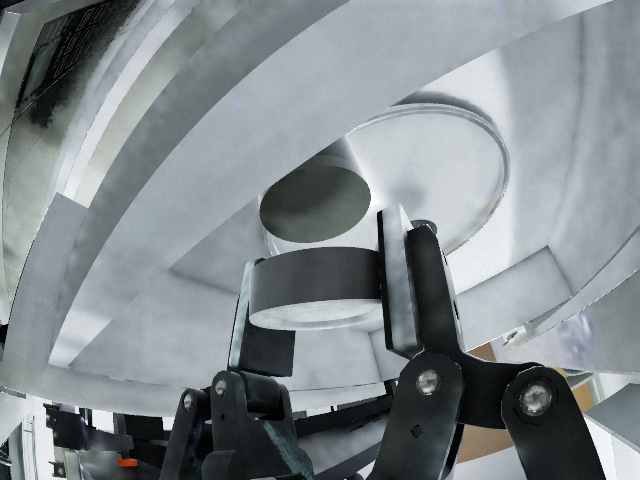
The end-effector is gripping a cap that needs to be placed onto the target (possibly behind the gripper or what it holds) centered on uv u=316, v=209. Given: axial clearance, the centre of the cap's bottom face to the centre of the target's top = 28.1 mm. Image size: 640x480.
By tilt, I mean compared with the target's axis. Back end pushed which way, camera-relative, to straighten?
Toward the camera.

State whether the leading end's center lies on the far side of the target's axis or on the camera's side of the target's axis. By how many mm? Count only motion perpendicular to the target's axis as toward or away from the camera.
Camera's side, 4.4 mm

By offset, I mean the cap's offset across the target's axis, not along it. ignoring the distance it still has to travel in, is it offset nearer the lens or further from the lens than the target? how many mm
nearer the lens, 4.4 mm

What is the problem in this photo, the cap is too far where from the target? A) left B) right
A

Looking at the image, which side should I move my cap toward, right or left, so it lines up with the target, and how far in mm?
Right, 3.2 mm
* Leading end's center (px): (321, 275)
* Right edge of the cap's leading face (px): (391, 267)
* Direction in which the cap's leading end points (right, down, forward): [-0.08, -0.90, 0.43]
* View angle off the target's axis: 49 deg
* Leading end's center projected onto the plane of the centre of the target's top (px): (305, 203)
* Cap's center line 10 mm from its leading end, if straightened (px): (328, 307)
